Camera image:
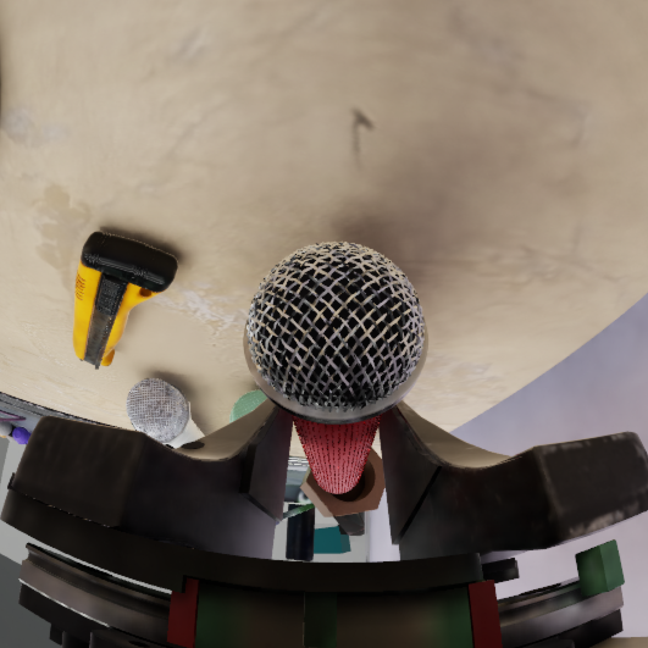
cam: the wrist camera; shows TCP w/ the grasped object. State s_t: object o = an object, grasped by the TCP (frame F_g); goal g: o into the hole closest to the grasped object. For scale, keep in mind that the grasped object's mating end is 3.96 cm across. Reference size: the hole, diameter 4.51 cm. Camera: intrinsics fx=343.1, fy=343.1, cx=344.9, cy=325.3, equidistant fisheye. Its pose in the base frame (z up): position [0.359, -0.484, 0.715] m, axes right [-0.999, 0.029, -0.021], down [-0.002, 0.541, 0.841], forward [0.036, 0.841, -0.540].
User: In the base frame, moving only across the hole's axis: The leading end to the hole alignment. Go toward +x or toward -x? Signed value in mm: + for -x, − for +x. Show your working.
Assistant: Move to the right ≈ 12.1 mm, along [-0.97, 0.25, -0.02]
Move toward the bottom of the picture ≈ 2.6 mm, along [-0.02, 0.01, 1.00]
x: 12.1 × -0.97 + 2.6 × -0.02 = -11.8 mm
=> 11.8
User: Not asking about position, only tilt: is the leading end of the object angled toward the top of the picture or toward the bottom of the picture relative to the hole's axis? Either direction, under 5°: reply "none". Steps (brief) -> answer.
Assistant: Leading end at (337, 471)
50 mm back along its center line: (337, 458)
If it were straight, that would be at (351, 462)
The difference has a component of 3.2 px toward the top of the picture
At about 1.39 px/mm, that's 3.2 / 1.39 = 2.3 mm
Its back end leans asin(2.3 / 50) = 3° that way, so its leading end points toward the bottom of the picture
=> none
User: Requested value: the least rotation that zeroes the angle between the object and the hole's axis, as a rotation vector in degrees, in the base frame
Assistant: [-2, 1, -12]
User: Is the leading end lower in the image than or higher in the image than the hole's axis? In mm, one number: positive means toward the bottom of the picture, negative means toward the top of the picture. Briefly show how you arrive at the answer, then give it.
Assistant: Leading end at (337, 471), hole at (349, 476)
Gap along the axis ≈ 6.0 mm
Pushed straight in, it lands at (335, 472)
Its miss has a component of 3.0 px toward the top of the picture
Scale that way ≈ 1.14 px/mm
Offset = 3.0 / 1.14 = 2.6 mm
=> -2.6
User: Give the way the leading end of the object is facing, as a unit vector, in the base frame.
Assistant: [0.05, 1.00, 0.04]
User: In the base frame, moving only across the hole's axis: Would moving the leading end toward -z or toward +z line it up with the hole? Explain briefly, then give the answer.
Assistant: Move to the right ≈ 12.1 mm, along [-0.97, 0.25, -0.02]
Move toward the bottom of the picture ≈ 2.6 mm, along [-0.02, 0.01, 1.00]
z: 12.1 × -0.02 + 2.6 × 1.0 = 2.4 mm
=> +z
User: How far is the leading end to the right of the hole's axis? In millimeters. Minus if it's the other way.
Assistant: -12.1
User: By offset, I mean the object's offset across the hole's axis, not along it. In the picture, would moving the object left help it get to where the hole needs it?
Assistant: No
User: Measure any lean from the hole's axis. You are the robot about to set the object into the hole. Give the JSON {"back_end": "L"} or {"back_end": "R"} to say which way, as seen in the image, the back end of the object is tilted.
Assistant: {"back_end": "L"}
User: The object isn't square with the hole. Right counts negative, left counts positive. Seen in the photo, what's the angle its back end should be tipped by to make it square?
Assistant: -12°
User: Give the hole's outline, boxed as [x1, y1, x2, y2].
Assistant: [323, 450, 375, 501]
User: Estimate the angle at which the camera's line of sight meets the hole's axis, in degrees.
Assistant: 15°
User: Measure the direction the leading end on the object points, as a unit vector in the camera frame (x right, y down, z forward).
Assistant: [-0.02, 0.57, 0.82]
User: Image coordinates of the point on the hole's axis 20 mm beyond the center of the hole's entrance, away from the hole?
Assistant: (355, 473)
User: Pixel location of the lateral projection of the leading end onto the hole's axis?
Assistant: (351, 475)
